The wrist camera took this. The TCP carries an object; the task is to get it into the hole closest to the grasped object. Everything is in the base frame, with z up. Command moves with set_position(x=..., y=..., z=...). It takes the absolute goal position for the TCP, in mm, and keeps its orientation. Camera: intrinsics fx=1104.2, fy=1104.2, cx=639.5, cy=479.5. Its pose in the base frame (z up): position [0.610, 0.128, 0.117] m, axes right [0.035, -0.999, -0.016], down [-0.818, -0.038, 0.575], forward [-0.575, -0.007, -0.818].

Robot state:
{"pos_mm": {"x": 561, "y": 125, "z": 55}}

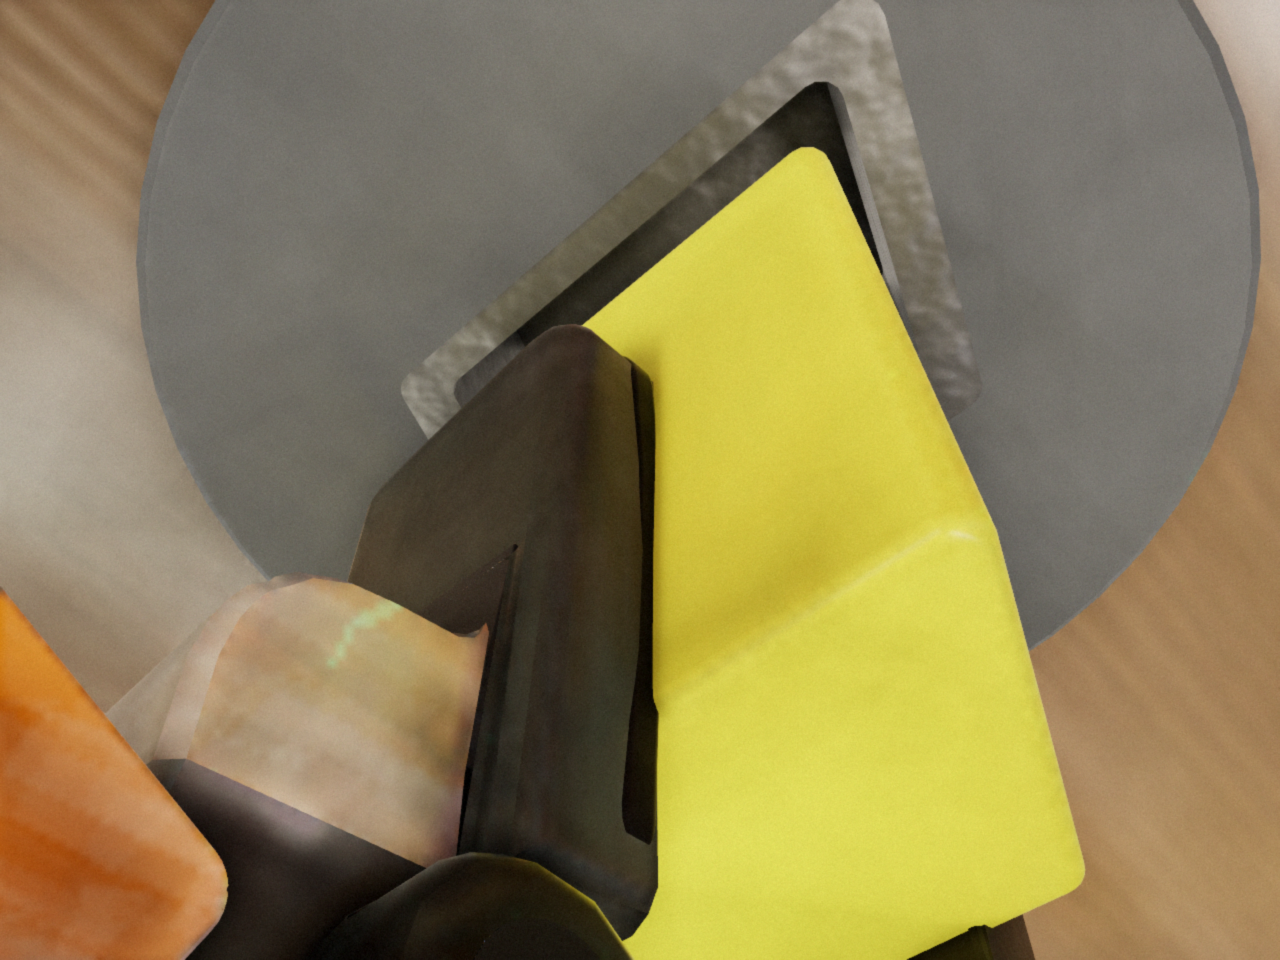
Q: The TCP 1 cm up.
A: set_position(x=561, y=125, z=65)

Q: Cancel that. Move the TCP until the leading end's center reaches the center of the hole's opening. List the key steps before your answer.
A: Now at {"x": 561, "y": 125, "z": 55}
Move by {"x": 1, "y": -2, "z": -8}
x: 561 + 1 = 562
y: 125 - 2 = 123
z: 55 - 8 = 47
Answer: set_position(x=562, y=123, z=47)
